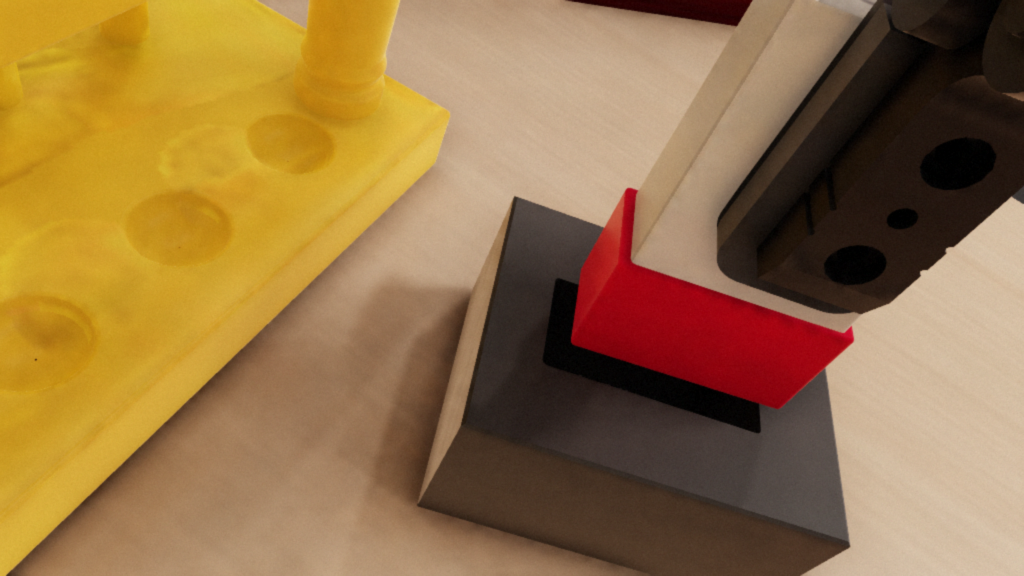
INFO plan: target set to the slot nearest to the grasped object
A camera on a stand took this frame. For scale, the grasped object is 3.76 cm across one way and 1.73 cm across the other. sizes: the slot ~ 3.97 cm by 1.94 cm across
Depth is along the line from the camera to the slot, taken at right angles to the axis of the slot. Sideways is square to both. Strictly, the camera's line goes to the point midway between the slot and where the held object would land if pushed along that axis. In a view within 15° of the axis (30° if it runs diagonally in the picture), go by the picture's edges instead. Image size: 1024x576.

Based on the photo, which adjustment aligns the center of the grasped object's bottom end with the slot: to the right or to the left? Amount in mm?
left, 1.2 mm

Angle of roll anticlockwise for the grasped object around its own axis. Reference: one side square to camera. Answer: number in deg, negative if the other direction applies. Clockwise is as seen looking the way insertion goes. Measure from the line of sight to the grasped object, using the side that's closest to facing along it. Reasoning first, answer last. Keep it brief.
Across its bottom, its midline runs from (574, 305) to (776, 370)
Square to the camera, that would run from (591, 272) to (768, 408)
So it's rolled about 27° anticlockwise
=> +27

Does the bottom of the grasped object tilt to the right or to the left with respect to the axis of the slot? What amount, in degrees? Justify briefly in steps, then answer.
Bottom at (677, 338)
10 mm back along its center line: (704, 304)
If it were straight, that would be at (705, 304)
The difference has a component of 1.0 px to the left
At about 6.27 px/mm, that's 1.0 / 6.27 = 0.2 mm
Its rear end leans asin(0.2 / 10) = 1° that way, so its bottom points to the right
=> right, 1°

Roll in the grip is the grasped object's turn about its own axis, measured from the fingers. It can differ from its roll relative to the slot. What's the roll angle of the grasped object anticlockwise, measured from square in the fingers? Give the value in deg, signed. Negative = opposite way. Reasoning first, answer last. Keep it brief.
Across its bottom, its midline runs from (574, 305) to (776, 370)
Square in the fingers, that would run from (575, 304) to (776, 371)
So it's rolled about 1° anticlockwise
=> +1

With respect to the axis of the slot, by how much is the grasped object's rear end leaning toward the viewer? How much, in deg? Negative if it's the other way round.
+1

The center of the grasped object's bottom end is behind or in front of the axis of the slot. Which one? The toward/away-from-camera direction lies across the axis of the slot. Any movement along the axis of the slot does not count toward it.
behind

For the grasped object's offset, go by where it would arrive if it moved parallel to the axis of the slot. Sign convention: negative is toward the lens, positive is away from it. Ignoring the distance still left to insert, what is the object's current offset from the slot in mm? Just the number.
2.5

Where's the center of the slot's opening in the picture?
(655, 353)

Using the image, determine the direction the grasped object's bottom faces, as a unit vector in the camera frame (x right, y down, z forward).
[-0.28, 0.60, 0.75]

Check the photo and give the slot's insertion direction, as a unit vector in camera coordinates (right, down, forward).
[-0.31, 0.60, 0.74]

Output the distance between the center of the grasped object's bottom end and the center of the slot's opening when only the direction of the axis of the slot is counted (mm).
3.7 mm

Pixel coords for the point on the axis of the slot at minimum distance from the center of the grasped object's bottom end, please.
(665, 341)

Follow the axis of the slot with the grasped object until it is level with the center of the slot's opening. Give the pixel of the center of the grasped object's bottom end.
(667, 350)
